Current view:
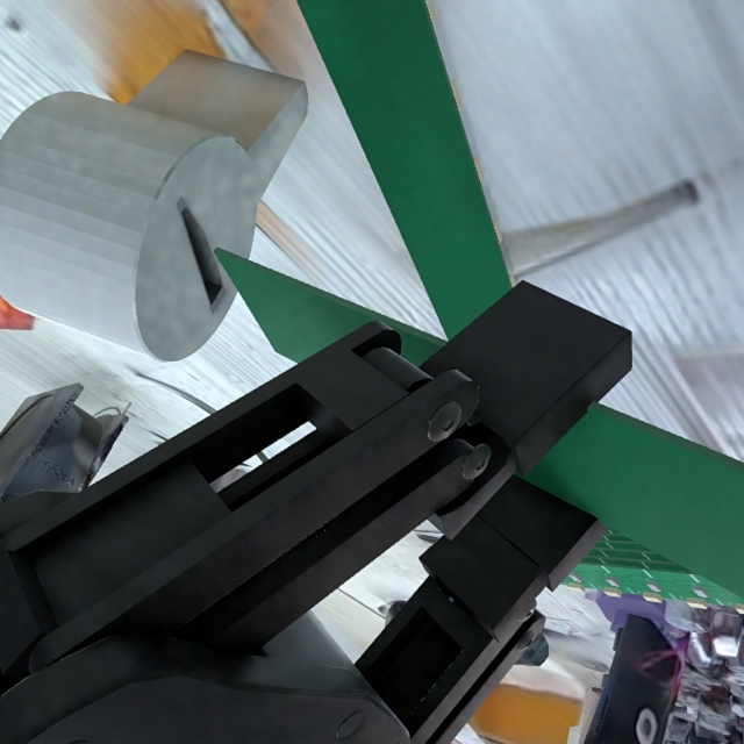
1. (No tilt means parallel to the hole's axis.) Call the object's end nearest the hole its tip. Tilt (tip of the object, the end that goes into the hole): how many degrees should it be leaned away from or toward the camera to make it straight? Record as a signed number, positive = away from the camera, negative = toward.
-28°
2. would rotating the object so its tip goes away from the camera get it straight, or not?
no
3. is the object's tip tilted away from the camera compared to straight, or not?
yes
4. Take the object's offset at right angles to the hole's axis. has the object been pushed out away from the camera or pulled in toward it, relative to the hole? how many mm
pulled in toward the camera, 8.2 mm
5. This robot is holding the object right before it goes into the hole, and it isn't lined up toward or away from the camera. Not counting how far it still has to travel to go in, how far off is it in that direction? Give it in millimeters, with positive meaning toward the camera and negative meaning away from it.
+8.2 mm
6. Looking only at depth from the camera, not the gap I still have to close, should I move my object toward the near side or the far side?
Toward the far side.
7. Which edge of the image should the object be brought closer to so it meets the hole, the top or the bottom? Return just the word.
top
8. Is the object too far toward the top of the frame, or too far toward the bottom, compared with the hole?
Too far toward the bottom
